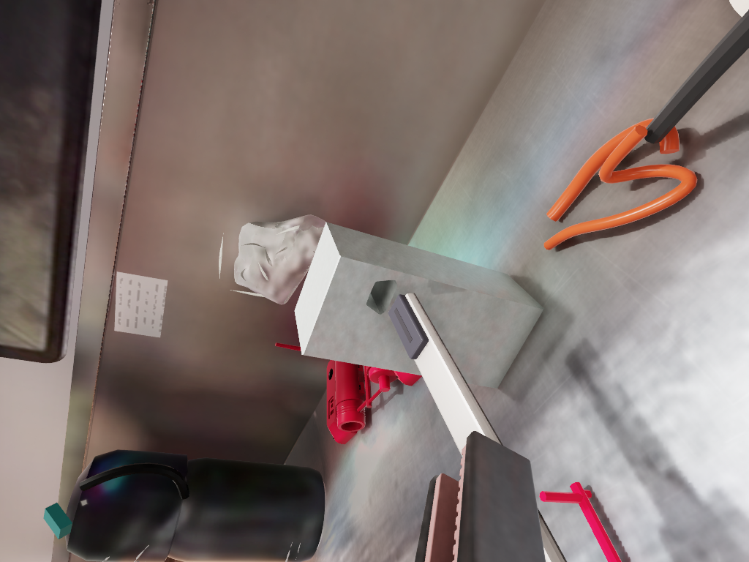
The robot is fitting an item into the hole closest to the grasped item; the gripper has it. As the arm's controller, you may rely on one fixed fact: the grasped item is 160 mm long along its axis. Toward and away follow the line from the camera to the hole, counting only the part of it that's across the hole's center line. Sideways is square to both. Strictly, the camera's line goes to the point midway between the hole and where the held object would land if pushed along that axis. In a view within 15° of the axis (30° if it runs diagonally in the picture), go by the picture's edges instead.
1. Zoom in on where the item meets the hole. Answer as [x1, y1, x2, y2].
[310, 210, 520, 420]
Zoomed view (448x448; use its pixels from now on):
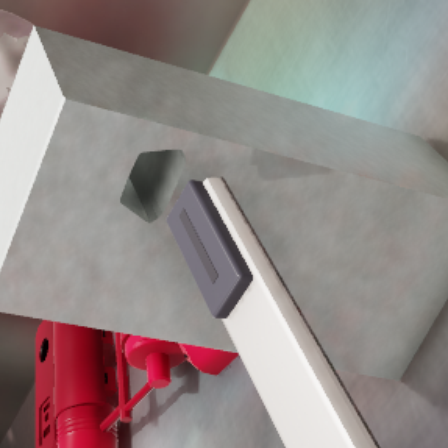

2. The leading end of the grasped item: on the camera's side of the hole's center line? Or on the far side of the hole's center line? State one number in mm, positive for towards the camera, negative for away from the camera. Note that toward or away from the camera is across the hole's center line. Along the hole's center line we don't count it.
0.3

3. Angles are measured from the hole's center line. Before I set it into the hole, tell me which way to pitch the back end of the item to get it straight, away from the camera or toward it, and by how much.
Toward the camera by 14°

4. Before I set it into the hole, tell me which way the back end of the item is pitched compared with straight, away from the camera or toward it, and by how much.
Away from the camera by 14°

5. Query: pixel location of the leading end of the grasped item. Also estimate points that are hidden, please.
(192, 202)

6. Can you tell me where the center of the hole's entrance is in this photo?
(151, 183)

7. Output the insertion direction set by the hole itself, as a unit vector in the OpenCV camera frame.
[-0.23, -0.46, 0.86]

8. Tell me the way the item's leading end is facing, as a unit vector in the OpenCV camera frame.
[-0.31, -0.64, 0.70]

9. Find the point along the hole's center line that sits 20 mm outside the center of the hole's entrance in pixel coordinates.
(175, 231)

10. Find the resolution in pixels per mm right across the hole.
4.5

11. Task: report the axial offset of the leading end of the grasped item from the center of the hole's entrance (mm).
14.1

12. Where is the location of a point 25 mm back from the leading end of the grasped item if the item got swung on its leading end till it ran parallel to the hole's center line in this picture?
(230, 268)
